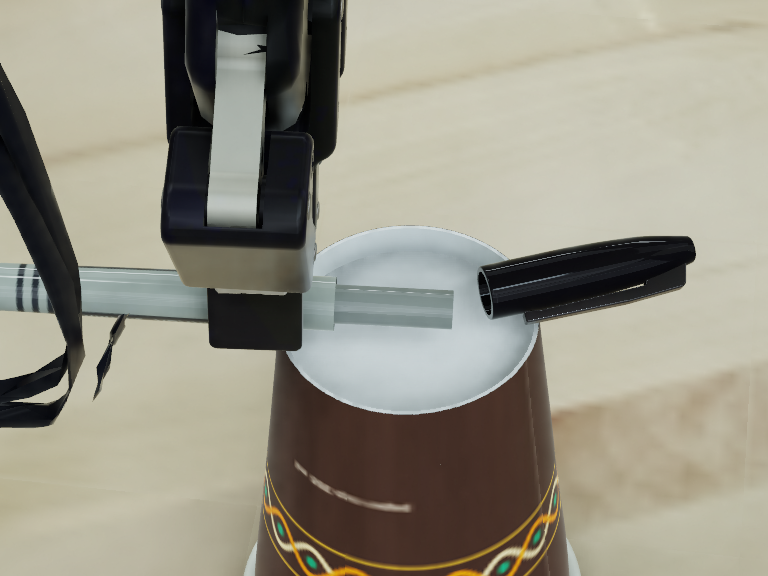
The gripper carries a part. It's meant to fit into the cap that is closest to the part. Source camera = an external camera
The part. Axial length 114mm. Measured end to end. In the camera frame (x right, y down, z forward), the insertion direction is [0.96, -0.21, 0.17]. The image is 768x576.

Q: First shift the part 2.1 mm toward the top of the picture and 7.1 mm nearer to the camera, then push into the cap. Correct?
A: Not yet. That move goes the wrong way. Swing the part's tail end 15 degrees toward the bottom of the picture and 10 degrees nearer to the camera, pivoting on its leading end. Move the part 2.1 mm toward the top of the picture and 7.1 mm further from the camera. Then guide it straight in.
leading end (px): [452, 310]
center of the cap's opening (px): [484, 293]
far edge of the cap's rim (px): [480, 294]
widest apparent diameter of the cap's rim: 44 px
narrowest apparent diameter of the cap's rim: 9 px
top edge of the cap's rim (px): [480, 271]
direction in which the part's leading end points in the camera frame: [1.00, 0.05, -0.01]
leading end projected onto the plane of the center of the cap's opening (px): [493, 301]
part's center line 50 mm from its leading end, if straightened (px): [238, 356]
